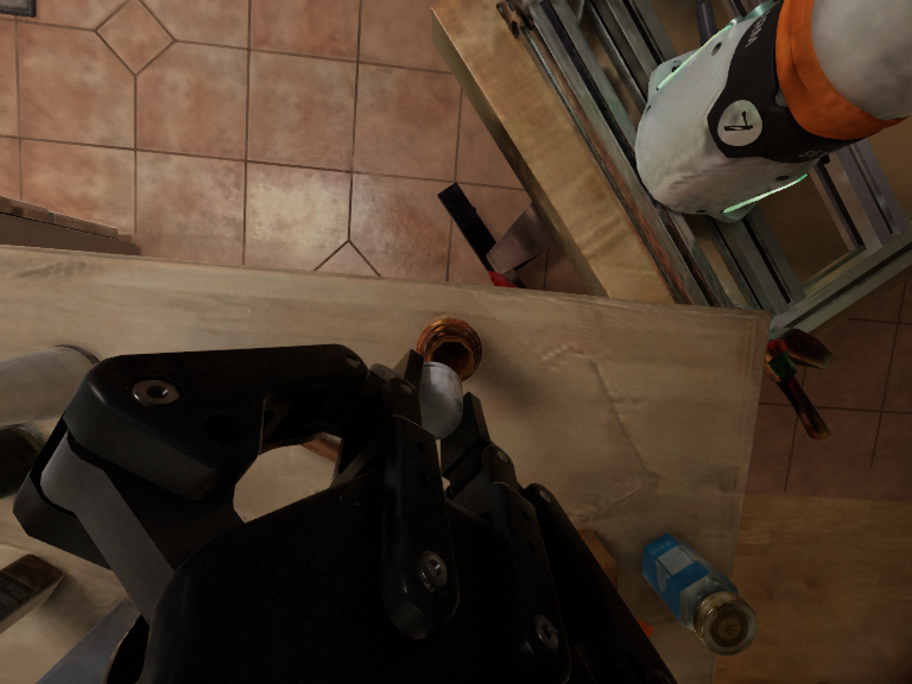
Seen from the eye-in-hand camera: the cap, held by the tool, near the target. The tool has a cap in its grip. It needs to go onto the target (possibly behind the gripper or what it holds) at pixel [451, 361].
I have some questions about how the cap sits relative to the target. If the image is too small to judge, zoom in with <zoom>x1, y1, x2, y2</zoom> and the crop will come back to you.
<zoom>350, 310, 510, 470</zoom>
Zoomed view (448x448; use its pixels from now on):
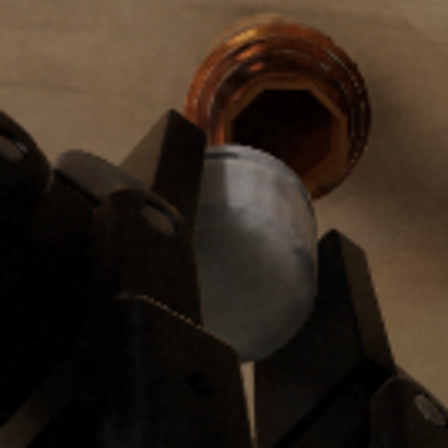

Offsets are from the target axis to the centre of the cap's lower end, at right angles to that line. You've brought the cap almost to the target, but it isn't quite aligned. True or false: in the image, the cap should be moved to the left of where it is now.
False

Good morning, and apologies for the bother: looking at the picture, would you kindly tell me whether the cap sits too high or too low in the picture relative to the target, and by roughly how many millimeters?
Too low, by 11.3 mm

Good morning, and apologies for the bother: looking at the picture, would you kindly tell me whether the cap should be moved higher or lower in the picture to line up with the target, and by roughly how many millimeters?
Higher, by 11.3 mm

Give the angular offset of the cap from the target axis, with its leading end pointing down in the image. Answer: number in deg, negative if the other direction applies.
-14

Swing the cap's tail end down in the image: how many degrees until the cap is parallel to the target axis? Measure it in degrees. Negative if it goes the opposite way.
-14

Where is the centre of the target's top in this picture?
[285, 142]

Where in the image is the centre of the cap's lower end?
[226, 225]

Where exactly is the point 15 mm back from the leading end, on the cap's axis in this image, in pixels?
[224, 272]

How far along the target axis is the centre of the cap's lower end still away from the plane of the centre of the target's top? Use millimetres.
Can't tell exactly from nearly end-on: roughly 3 to 21 mm. A side view would help.

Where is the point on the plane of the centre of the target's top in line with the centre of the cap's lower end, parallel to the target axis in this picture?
[228, 203]

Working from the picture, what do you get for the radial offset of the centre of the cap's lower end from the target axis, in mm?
15.4
